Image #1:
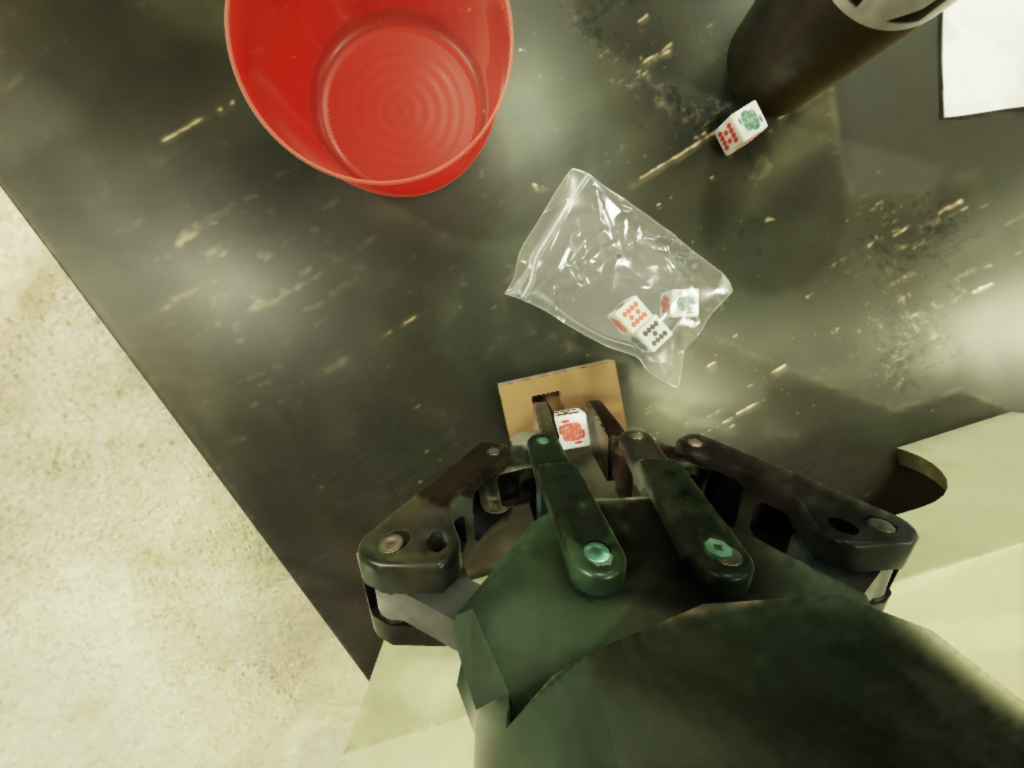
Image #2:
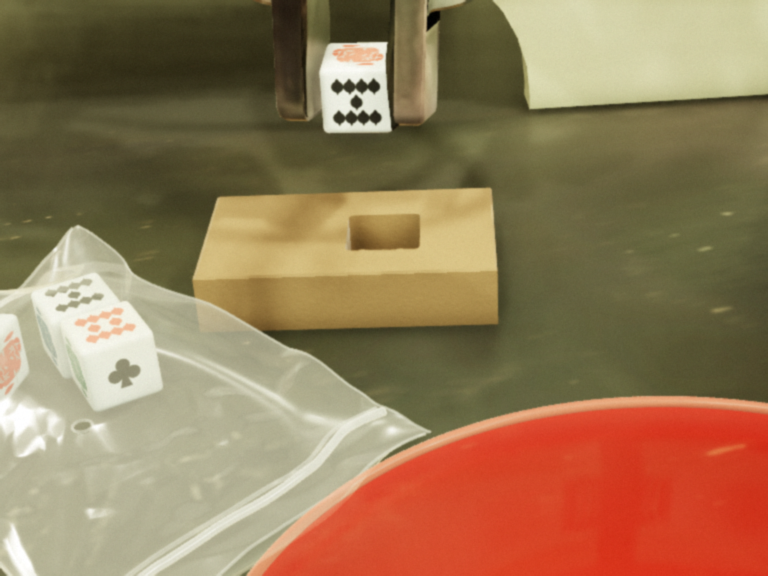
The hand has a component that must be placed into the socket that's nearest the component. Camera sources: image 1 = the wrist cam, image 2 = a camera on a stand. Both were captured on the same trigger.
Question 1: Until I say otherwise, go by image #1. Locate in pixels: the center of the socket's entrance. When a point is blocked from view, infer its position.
(549, 408)

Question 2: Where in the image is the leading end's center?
(565, 425)

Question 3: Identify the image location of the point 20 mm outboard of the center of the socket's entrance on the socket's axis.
(554, 414)

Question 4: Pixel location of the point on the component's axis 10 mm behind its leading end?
(569, 429)

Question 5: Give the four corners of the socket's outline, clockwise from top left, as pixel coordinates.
(531, 396), (560, 390), (566, 419), (537, 425)

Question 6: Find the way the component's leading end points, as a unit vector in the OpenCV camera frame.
[-0.04, -0.08, 1.00]

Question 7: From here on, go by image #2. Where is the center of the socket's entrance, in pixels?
(383, 231)

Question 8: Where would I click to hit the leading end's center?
(361, 119)

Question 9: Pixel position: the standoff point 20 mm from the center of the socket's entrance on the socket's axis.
(378, 154)

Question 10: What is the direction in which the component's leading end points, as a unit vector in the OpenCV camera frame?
[0.06, 0.85, 0.53]

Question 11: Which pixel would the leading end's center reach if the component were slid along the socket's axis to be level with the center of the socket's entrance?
(368, 222)

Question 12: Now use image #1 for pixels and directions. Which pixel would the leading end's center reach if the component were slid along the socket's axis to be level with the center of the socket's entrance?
(557, 414)

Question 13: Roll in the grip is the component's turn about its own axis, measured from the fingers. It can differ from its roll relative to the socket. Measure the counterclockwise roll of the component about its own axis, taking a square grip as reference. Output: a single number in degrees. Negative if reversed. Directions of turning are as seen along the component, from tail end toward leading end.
+8

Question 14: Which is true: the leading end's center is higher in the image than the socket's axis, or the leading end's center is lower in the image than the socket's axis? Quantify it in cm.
0.40 cm lower

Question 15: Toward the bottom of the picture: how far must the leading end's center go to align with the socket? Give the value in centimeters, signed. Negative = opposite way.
-0.40

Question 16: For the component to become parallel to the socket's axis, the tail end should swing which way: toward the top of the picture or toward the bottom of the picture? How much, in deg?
1 degree down

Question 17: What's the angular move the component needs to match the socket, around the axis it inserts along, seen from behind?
3 degrees counterclockwise

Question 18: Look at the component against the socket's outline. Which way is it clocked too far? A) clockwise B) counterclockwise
A
